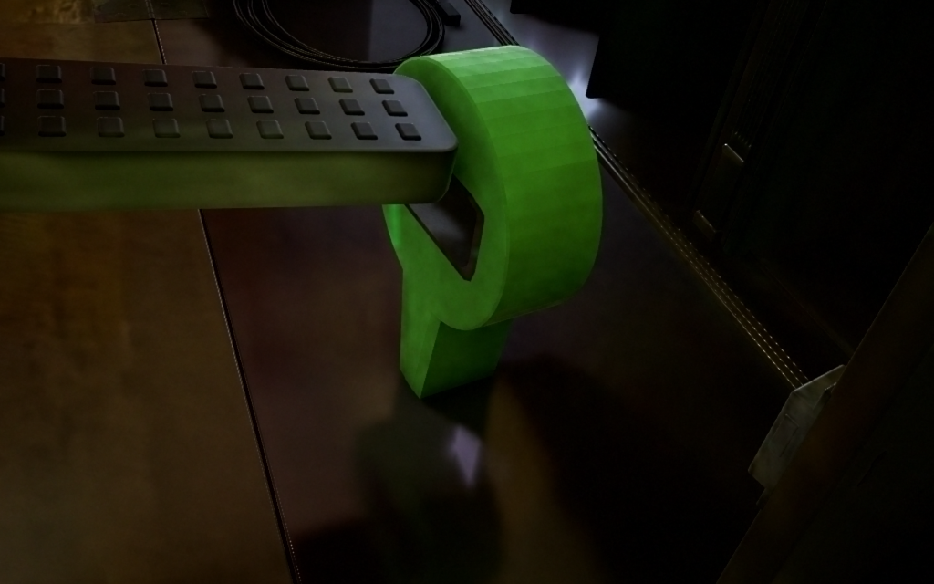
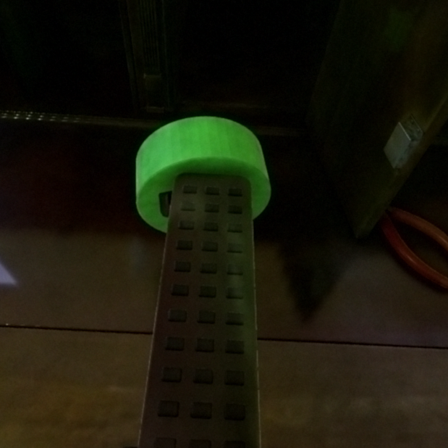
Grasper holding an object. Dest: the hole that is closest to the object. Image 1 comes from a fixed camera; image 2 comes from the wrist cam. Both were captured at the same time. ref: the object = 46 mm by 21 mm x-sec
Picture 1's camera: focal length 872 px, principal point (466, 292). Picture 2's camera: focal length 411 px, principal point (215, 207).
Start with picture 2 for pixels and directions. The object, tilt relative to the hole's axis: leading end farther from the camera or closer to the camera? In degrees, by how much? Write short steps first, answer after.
If it were straight, the object would be seen about 52° from end-on
It's seen about 46° from end-on
Its tail end leans 52 - 46 = 6° closer to the camera, so its leading end points farther from the camera
So: farther, 6 degrees
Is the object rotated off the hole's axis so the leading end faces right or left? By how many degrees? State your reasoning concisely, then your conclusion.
Leading end at (212, 183)
50 mm back along its center line: (209, 250)
If it were straight, that would be at (222, 255)
The difference has a component of 12.7 px left
At about 1.84 px/mm, that's 12.7 / 1.84 = 6.9 mm
Its tail end leans asin(6.9 / 50) = 8° that way, so its leading end points right
So: right, 8 degrees
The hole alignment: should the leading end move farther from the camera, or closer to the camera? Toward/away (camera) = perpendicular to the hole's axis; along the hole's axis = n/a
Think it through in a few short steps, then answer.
Picture 2: leading end at (212, 183), hole at (204, 202)
Picture 1: leading end at (434, 137), hole at (433, 198)
Let g be the gap along the axis, d the offset away from picture 2's camera, and s the offset to the right in picture 2
s ≈ 6.6 mm
In picture 2 it looks -11.0 mm out along the axis: 0.82 g + 0.58 d - 0.01 s = -11.0
In picture 1 it looks -18.0 mm across the axis (down is positive): 0.84 d + 0.54 s = -18.0
Solving: g = 4.8 mm, d = -25.7 mm
So: farther
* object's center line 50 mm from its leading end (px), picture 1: (271, 135)
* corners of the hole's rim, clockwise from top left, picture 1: (402, 123), (478, 209), (466, 276), (395, 188)
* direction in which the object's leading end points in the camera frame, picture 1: [0.91, -0.06, 0.41]
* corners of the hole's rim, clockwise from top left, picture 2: (165, 193), (244, 188), (240, 211), (167, 216)
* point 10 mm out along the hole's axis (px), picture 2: (206, 214)
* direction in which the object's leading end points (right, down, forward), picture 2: [0.03, -0.76, 0.65]
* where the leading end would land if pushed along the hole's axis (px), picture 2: (211, 177)
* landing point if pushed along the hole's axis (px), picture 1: (448, 134)
